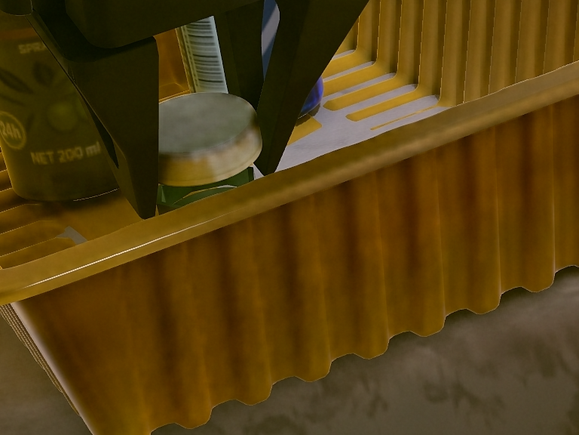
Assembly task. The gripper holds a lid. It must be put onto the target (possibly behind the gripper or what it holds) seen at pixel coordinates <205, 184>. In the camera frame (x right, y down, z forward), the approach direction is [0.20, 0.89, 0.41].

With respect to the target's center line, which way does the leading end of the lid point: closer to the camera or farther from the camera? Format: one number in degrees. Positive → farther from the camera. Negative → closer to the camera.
8
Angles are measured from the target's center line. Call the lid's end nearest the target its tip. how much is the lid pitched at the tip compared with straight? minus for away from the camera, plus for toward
-8°
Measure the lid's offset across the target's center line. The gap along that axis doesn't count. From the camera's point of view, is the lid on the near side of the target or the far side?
The near side.
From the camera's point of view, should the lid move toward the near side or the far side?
Toward the far side.
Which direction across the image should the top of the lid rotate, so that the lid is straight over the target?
Left
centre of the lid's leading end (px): x=199, y=153
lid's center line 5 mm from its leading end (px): x=196, y=136
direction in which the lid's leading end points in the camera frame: [0.13, 0.84, 0.53]
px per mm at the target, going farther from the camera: 1.5
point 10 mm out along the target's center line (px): x=196, y=149
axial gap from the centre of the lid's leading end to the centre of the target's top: 9.7 mm
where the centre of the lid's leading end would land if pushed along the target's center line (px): x=207, y=187
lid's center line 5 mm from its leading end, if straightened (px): x=194, y=135
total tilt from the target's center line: 9 degrees
